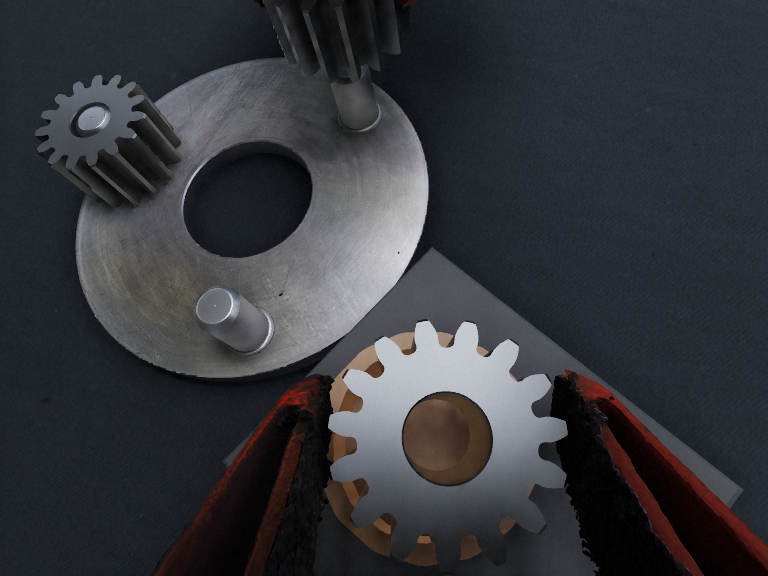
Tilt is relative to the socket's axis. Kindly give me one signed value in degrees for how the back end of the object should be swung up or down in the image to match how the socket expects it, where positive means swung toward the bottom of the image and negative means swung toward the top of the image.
-6°

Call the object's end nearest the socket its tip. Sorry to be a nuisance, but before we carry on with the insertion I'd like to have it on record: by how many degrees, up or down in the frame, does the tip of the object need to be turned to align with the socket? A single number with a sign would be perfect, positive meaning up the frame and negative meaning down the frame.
-6°

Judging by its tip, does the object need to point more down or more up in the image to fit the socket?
down

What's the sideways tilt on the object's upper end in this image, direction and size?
Right, 6°

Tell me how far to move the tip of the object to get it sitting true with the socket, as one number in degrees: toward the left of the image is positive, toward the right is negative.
-6°

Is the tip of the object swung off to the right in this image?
No.

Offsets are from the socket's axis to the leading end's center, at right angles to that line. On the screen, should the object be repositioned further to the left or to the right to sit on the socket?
It should be repositioned further to the left.
